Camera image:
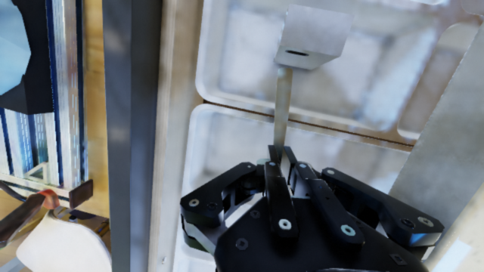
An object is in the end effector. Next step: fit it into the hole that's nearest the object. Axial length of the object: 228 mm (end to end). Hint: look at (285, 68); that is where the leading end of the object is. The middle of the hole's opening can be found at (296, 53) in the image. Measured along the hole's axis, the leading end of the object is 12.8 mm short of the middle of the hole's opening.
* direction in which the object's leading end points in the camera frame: [0.06, -0.99, -0.14]
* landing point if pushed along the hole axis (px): (289, 53)
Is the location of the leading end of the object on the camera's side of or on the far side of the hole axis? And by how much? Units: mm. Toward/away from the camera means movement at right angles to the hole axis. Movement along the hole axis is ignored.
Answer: Can't tell exactly from this view: somewhere between 4.0 mm to the far side and 18.0 mm to the far side. I'd look again from closer, or from another side.
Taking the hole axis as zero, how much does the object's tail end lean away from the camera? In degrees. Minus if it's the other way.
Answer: -7
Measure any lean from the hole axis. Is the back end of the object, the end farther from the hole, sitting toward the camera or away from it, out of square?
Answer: Toward the camera
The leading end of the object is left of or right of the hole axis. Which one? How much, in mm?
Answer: left, 6.5 mm
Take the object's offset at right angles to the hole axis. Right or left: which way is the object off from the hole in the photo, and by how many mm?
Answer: Left, 6.5 mm
